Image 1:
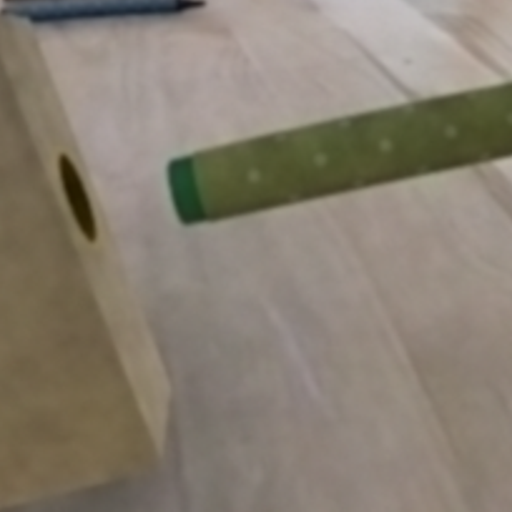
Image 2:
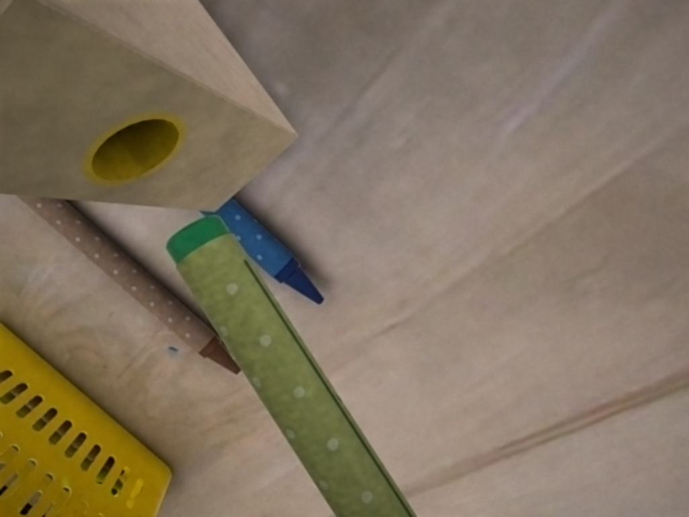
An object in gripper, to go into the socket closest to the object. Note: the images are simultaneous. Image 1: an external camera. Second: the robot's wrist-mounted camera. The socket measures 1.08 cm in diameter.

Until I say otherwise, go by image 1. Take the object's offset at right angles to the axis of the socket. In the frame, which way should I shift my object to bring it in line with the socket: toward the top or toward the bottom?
top
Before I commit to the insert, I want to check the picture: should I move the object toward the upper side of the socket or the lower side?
Move it toward the upper side in the picture.
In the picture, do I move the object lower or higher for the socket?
Move it higher in the picture.
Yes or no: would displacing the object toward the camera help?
No
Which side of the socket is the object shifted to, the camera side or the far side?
The camera side, 1.1 mm.
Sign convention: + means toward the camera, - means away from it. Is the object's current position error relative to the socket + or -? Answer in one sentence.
The error is +.
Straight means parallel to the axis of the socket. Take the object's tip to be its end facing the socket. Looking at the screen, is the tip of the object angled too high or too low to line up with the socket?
Too high
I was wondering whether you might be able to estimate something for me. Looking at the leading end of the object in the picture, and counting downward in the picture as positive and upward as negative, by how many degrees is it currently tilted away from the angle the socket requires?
-5°
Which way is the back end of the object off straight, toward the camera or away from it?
Toward the camera, by 3°.
